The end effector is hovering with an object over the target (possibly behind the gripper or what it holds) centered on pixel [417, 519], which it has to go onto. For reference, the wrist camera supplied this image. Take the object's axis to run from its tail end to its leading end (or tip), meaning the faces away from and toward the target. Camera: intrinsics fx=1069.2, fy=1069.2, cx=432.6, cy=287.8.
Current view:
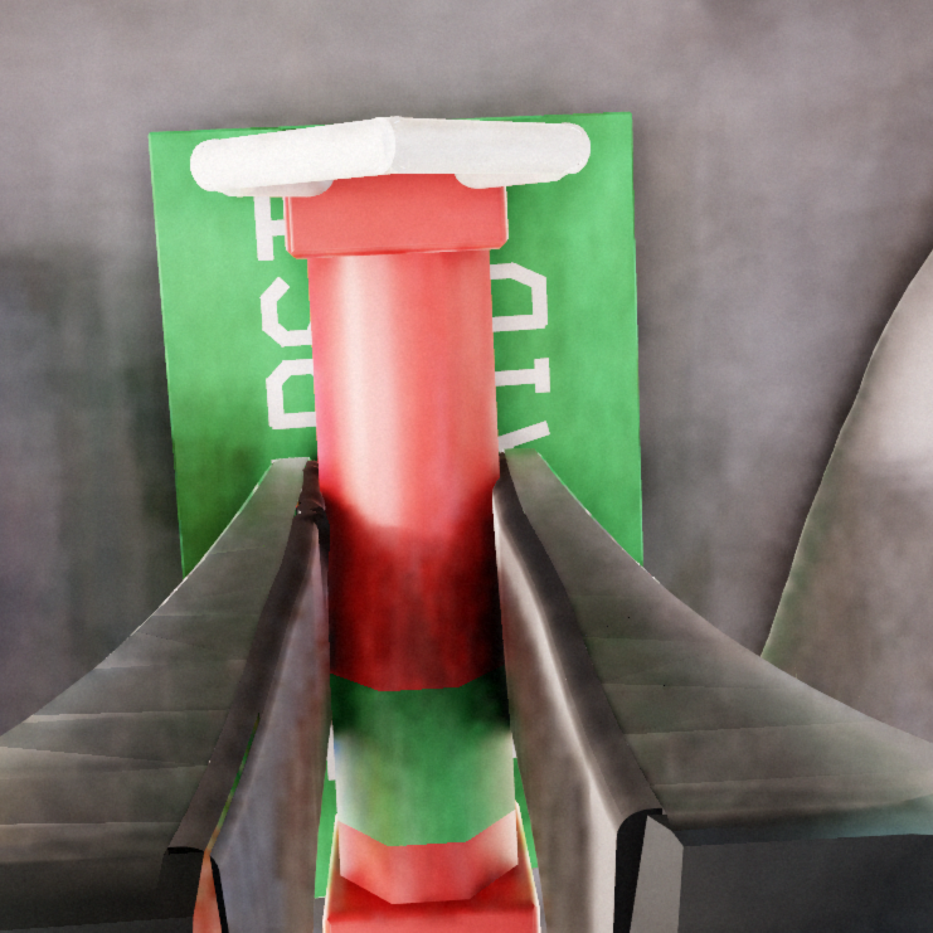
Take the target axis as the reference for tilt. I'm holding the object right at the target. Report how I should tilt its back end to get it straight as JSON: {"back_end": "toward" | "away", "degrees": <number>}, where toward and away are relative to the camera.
{"back_end": "away", "degrees": 6.0}
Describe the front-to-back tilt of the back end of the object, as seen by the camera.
Leaning toward the camera
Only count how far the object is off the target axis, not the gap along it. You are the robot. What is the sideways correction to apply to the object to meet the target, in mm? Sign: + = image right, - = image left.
+0.9 mm
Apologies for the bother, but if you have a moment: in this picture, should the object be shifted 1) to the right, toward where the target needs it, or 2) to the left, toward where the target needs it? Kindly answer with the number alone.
1
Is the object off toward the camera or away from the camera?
toward the camera
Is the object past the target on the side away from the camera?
No
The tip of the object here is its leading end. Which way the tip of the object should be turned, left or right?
It should be turned to the left.
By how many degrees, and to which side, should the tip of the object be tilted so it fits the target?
4.5° to the left
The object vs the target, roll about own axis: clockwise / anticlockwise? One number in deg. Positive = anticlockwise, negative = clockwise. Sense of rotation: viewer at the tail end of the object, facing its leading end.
-0.3
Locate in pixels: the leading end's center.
[413, 528]
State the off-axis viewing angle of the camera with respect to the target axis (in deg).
20.0
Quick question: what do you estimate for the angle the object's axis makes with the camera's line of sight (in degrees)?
15.0
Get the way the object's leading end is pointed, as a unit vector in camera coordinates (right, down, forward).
[-0.03, -0.04, 1.00]
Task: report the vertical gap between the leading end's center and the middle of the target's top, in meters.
0.0049
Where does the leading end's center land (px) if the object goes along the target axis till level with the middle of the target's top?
[408, 514]
